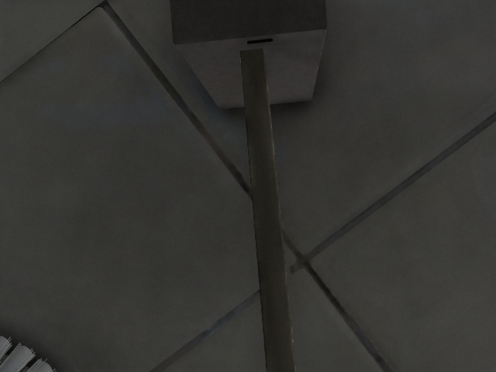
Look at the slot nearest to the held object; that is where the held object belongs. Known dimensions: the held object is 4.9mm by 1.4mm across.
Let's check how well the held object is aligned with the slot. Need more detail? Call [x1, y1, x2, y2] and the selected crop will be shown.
[140, 0, 350, 210]
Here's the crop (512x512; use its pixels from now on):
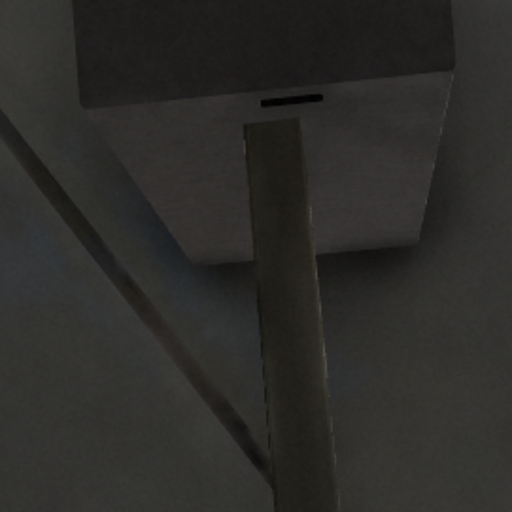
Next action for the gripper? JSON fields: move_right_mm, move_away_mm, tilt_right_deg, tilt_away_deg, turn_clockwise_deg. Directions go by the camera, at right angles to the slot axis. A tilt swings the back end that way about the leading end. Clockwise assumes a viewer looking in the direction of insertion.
{"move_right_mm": 1.7, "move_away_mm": 4.2, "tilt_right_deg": -1, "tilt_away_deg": 14, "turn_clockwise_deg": 0}
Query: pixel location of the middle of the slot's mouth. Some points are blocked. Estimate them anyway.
(290,100)
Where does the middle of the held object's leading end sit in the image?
(272,124)
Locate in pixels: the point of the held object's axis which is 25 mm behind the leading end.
(298,412)
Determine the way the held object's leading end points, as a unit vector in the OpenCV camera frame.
[-0.08, -0.95, 0.29]
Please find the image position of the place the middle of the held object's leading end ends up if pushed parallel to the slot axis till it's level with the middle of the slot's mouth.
(269,85)
